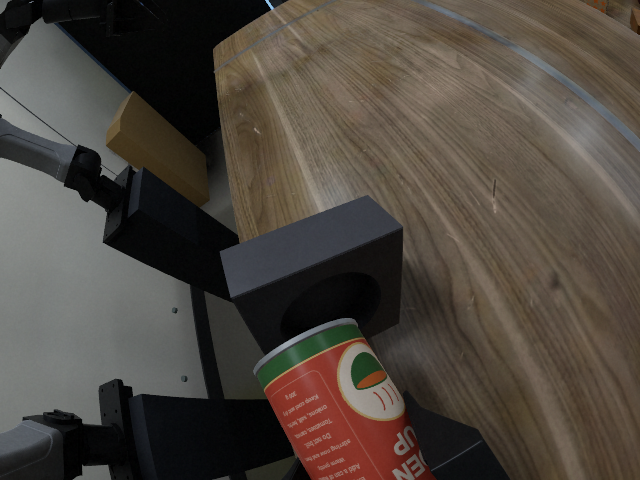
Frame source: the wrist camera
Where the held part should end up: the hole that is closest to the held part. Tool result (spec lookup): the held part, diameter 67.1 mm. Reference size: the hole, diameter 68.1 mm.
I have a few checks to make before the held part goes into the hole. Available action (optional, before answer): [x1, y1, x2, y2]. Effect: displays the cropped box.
[180, 190, 460, 470]
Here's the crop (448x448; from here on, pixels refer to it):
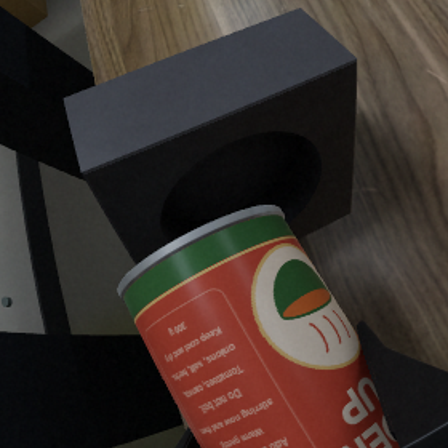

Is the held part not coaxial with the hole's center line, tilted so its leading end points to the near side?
yes

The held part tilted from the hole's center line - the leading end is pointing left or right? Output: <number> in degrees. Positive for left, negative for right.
2
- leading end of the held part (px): x=201, y=254
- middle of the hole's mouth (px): x=245, y=200
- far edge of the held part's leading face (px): x=213, y=269
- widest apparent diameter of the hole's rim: 177 px
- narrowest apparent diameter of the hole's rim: 102 px
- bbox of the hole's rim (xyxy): [160, 131, 321, 256]
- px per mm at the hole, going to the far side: 1.5
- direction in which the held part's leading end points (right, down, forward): [-0.47, -0.73, 0.50]
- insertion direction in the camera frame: [-0.38, -0.54, 0.75]
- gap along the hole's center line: 13.0 mm
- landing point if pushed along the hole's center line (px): x=189, y=228
